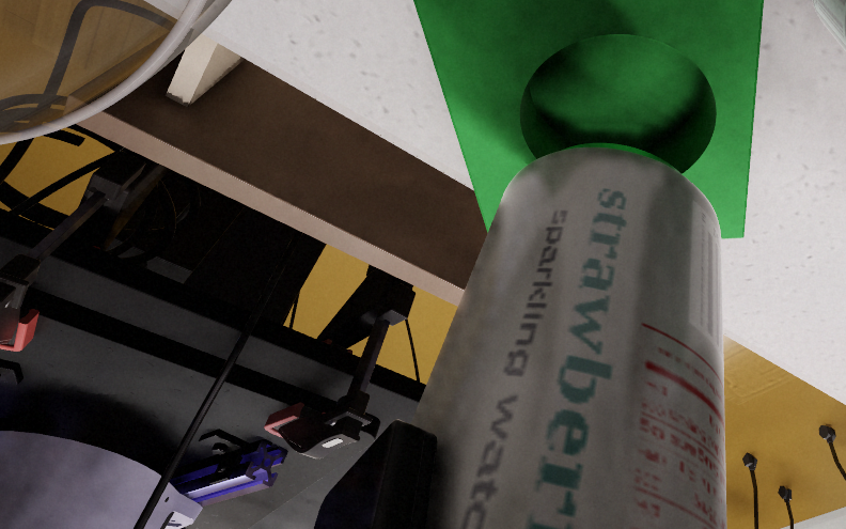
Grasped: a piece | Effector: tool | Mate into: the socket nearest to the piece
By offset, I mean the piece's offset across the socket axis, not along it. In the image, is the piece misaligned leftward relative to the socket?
Yes

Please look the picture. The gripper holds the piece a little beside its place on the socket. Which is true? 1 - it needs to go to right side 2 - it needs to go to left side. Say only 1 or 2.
1

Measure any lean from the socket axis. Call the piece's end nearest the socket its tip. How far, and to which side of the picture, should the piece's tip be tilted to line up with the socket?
8.8° to the left

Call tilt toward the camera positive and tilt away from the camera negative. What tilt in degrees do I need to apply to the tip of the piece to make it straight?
-4.9°

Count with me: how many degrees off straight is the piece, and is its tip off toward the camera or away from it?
4.9 degrees, toward the camera.

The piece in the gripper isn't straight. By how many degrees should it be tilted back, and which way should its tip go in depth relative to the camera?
4.9°, tip away from the camera

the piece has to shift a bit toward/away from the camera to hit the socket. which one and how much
toward, 10.3 mm

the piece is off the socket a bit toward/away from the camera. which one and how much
away, 10.3 mm
